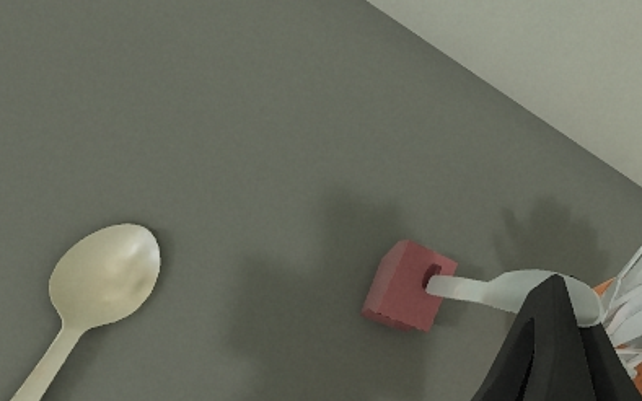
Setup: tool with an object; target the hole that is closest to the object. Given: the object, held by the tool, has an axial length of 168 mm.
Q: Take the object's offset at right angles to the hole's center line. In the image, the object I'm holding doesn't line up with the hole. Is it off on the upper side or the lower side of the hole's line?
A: lower

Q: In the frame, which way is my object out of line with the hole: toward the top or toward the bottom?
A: bottom
